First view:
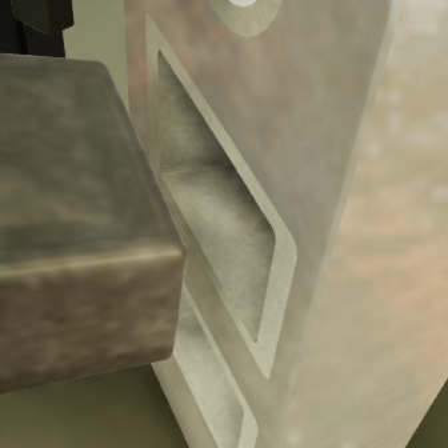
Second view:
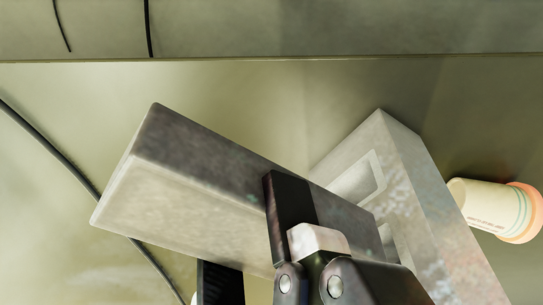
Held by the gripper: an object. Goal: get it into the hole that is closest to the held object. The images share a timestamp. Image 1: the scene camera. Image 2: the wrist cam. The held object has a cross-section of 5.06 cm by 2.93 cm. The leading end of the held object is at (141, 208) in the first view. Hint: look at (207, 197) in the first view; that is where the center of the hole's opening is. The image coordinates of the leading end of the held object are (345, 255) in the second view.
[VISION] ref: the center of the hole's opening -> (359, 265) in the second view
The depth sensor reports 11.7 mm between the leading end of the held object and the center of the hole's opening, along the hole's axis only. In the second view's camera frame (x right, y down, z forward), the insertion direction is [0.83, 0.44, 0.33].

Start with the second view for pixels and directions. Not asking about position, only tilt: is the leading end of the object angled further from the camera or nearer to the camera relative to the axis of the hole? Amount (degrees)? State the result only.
6° further

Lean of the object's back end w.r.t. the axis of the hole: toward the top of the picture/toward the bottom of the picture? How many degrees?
1° down

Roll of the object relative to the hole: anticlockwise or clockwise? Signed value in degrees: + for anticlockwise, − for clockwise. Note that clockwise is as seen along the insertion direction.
-1

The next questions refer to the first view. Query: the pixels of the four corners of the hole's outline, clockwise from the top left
(157, 44), (277, 233), (256, 347), (158, 172)

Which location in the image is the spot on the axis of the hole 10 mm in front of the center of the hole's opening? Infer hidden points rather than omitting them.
(153, 205)

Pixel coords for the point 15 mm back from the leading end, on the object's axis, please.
(47, 214)

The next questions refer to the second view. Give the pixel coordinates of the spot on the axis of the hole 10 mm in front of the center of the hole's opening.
(346, 259)

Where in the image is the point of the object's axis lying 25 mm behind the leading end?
(312, 241)

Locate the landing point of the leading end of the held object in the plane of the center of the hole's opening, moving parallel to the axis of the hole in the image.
(361, 261)

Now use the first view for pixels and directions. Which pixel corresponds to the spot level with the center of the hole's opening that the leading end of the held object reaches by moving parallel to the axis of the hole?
(204, 198)
